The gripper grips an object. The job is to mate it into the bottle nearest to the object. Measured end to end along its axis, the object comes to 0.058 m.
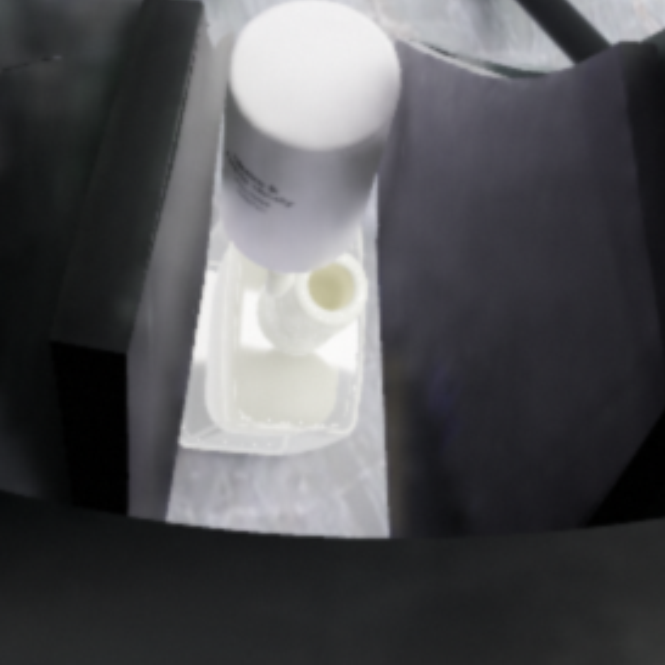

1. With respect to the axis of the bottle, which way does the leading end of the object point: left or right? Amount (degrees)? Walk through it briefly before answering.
Leading end at (278, 289)
50 mm back along its center line: (307, 112)
If it were straight, that would be at (453, 139)
The difference has a component of 138.3 px left
At about 9.9 px/mm, that's 138.3 / 9.9 = 14.0 mm
Its back end leans asin(14.0 / 50) = 16° that way, so its leading end points right
=> 16° right

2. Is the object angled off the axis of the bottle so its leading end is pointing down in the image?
Yes

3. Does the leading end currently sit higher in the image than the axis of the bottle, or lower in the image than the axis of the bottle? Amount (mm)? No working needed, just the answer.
1.9 mm lower
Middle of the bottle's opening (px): (332, 286)
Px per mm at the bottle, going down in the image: 7.0
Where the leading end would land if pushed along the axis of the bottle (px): (273, 292)
